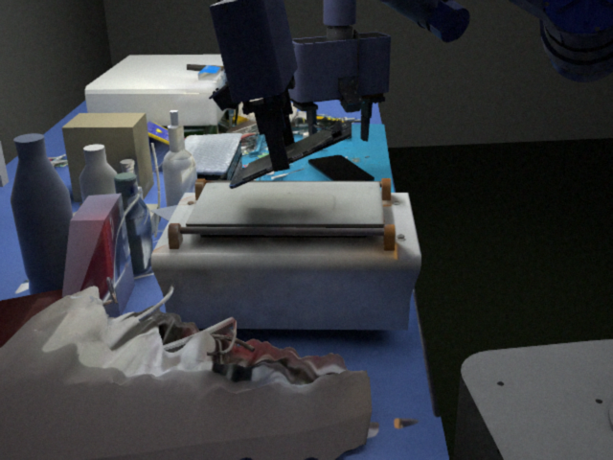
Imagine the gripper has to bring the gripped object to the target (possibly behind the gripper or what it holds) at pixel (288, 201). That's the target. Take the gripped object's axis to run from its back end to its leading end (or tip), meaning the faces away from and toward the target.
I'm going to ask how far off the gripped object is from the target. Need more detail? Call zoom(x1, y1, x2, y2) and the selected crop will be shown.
zoom(140, 50, 500, 410)
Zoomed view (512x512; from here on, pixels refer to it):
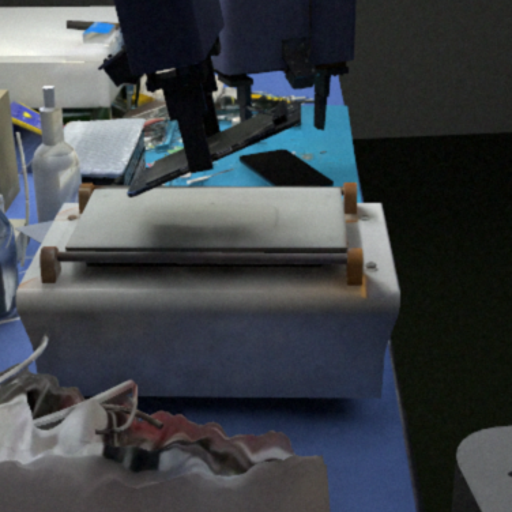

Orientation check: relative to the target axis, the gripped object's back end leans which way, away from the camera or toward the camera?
away

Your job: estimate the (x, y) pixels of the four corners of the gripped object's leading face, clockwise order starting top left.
[139, 176], [302, 103], [301, 123], [126, 201]

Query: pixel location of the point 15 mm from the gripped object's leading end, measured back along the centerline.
[206, 132]

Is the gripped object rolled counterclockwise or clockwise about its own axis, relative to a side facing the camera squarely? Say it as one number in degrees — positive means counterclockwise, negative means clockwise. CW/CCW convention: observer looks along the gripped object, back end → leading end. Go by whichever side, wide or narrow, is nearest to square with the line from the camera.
-11

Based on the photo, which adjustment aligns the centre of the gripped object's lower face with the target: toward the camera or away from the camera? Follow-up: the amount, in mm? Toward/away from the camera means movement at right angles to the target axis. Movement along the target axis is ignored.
Unclear from this view: probably between 6 mm away and 18 mm away. I'd look again from closer, or from another side.

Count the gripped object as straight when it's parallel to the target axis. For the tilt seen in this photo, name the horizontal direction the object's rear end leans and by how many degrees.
Left, 24°

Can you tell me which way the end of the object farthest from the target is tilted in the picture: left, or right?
Left

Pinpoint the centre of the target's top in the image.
[211, 215]

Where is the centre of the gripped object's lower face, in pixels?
[216, 151]

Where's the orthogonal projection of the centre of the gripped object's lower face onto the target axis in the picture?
[209, 146]

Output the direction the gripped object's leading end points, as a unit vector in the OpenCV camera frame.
[0.43, 0.85, 0.30]

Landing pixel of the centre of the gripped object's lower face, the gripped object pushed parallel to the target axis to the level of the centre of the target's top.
[218, 221]

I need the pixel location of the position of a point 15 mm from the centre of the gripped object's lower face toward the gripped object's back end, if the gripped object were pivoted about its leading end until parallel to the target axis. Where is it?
[215, 130]

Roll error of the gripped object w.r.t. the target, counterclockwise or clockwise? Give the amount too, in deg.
0°
